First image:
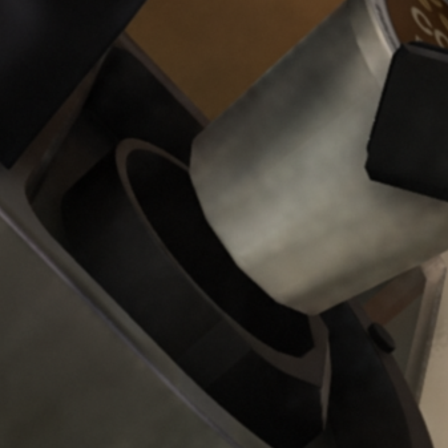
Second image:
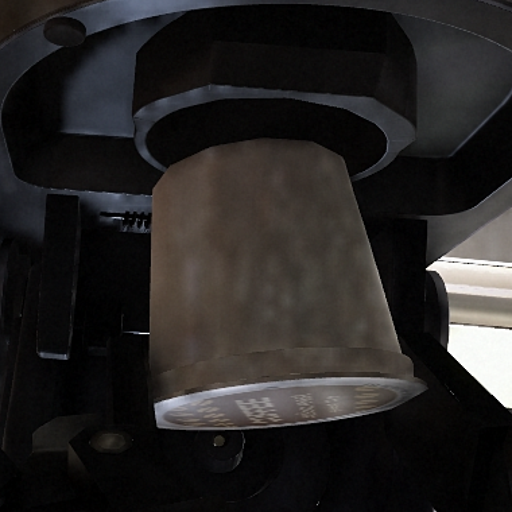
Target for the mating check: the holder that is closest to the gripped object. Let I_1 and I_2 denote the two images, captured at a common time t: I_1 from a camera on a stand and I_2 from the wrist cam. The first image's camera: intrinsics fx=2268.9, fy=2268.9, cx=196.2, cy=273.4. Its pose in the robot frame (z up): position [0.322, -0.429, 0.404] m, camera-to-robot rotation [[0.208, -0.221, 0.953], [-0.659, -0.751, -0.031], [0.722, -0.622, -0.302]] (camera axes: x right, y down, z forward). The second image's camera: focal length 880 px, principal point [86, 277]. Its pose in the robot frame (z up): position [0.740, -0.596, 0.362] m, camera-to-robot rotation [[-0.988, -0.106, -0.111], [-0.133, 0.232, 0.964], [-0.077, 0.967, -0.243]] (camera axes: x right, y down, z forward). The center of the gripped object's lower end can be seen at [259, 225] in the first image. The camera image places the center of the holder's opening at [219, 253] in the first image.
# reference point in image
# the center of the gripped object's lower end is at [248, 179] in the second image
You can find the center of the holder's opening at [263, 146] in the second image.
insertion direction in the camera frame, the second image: [0.08, -0.97, 0.24]

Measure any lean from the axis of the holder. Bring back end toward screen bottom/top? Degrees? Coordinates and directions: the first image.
Toward screen top, 5.1°

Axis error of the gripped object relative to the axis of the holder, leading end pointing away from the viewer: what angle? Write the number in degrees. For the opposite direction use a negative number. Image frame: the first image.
7.4
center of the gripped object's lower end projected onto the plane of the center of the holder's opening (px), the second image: [249, 143]
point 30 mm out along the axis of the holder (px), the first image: [351, 140]
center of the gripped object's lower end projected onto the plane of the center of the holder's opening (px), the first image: [227, 253]
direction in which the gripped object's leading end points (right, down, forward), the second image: [-0.06, -0.95, 0.31]
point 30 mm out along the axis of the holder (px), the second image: [258, 295]
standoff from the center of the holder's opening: 8 mm
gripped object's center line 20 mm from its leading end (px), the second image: [261, 278]

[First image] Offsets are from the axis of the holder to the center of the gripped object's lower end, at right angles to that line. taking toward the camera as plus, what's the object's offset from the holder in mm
-3 mm

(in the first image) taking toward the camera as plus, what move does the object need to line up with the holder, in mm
+3 mm
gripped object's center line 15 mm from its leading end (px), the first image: [327, 177]
